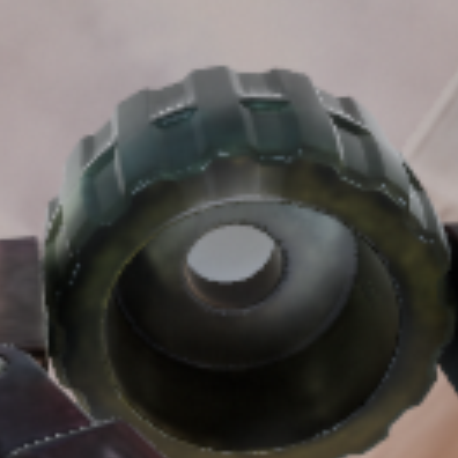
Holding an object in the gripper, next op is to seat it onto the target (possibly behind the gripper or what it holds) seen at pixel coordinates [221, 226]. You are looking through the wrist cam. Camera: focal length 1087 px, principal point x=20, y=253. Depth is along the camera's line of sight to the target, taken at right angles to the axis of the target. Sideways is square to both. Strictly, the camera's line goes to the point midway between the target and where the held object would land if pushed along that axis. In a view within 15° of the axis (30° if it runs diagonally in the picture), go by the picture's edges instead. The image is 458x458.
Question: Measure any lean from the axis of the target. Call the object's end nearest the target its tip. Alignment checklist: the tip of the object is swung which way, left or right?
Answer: right

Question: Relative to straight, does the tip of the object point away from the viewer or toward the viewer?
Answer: toward

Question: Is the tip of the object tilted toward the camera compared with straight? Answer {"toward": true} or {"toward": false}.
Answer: {"toward": true}

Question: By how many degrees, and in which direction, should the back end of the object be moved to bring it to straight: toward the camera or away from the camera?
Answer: 5°, toward the camera
